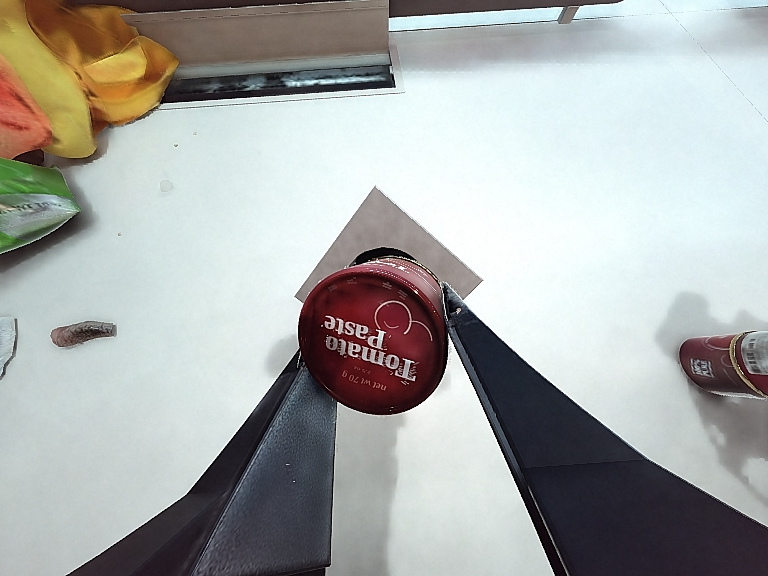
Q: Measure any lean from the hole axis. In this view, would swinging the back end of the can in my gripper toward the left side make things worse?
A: Yes
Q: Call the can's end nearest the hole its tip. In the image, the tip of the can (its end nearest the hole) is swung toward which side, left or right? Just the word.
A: right
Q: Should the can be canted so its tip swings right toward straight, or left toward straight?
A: Left
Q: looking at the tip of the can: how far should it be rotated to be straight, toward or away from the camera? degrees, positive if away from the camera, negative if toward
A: -4°
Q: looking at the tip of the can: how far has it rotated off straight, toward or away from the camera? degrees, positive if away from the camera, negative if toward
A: +4°
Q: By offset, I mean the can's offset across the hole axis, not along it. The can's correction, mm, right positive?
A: -5.7 mm
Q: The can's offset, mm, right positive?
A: 5.7 mm
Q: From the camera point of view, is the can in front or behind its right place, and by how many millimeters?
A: In front, 3.1 mm
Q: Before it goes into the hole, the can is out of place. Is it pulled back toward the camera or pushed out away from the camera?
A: Pulled back
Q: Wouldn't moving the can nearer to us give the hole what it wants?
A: No
